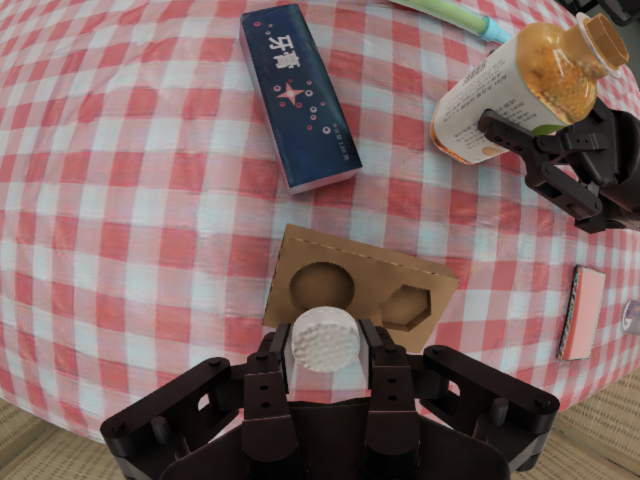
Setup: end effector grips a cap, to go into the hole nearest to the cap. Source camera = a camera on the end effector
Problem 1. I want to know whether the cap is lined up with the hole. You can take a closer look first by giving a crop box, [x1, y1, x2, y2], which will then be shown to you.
[230, 210, 380, 360]
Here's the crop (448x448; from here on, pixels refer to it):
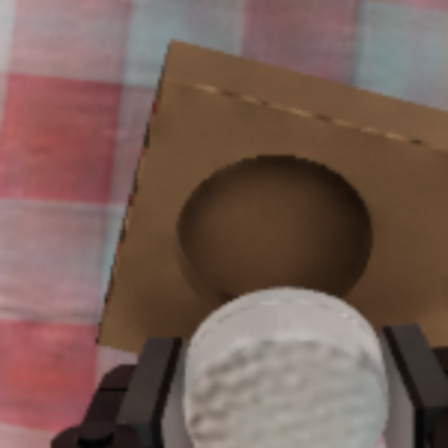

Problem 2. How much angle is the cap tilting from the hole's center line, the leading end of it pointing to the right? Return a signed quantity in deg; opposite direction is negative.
1

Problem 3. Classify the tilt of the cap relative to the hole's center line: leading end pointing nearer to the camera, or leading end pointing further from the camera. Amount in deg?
2 deg further

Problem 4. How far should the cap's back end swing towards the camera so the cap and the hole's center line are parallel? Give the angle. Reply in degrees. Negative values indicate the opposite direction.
-2

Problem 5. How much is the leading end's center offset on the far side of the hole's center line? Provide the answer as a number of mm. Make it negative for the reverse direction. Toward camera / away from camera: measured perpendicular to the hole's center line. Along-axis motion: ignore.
14.0

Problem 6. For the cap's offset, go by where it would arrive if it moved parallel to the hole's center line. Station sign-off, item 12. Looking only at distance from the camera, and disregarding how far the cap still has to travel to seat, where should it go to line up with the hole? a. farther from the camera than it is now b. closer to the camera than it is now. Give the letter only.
b

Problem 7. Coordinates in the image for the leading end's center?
[284, 369]

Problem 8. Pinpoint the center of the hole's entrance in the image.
[273, 244]

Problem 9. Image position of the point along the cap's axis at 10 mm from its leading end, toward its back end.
[286, 404]

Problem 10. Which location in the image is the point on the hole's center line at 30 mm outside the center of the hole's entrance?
[282, 339]

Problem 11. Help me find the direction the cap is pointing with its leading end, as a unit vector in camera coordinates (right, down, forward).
[-0.02, -0.34, 0.94]

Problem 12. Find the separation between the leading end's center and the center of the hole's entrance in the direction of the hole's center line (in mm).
20.9

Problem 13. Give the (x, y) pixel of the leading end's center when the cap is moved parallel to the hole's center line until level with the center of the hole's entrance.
[278, 303]
